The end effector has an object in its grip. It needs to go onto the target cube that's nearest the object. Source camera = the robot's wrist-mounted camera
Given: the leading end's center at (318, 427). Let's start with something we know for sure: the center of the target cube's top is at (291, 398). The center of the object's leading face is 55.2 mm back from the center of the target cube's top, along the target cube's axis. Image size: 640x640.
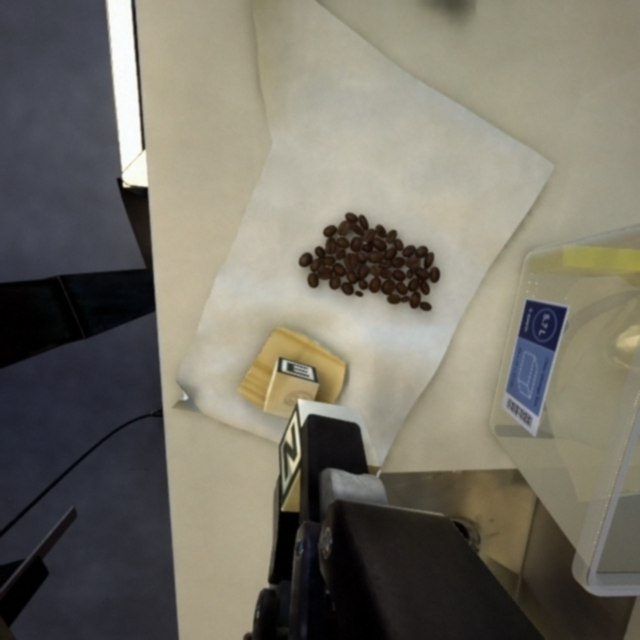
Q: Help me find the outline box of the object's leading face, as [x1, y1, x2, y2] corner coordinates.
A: [278, 397, 359, 453]

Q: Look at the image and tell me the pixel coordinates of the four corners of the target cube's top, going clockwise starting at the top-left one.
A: (275, 371), (320, 383), (306, 424), (262, 413)

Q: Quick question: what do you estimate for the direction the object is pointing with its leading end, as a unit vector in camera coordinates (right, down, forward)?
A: [-0.15, -0.45, 0.88]

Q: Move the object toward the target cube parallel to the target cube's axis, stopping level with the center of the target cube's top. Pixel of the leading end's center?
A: (310, 380)

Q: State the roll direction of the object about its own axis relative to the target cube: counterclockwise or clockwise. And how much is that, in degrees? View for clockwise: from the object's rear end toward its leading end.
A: 0°

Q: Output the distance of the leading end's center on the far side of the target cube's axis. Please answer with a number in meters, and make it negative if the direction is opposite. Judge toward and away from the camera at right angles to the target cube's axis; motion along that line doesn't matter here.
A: -0.0113

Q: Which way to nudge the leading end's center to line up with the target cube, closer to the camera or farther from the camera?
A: Farther

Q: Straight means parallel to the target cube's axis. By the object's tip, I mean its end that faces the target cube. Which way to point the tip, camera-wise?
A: Away from the camera.

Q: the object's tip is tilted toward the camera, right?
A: yes
